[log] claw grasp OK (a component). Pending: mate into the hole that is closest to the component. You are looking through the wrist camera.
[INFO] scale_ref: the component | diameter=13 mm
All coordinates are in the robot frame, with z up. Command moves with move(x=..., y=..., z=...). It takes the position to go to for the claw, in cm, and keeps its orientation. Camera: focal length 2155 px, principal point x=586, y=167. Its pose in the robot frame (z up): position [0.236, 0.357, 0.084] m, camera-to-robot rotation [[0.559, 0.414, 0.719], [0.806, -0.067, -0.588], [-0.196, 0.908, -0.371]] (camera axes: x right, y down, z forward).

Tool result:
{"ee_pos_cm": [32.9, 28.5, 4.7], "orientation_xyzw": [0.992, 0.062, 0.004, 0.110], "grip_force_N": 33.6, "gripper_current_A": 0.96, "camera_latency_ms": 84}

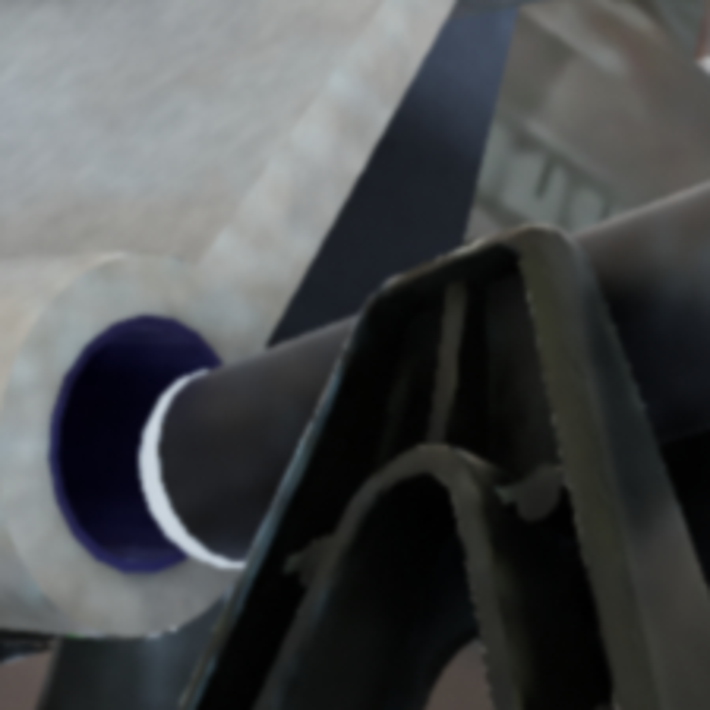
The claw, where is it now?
[32.9, 28.5, 4.7]

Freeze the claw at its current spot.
move(x=32.9, y=28.5, z=4.7)

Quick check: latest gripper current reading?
0.96 A

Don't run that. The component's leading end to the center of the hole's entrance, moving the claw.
move(x=32.8, y=28.1, z=4.5)
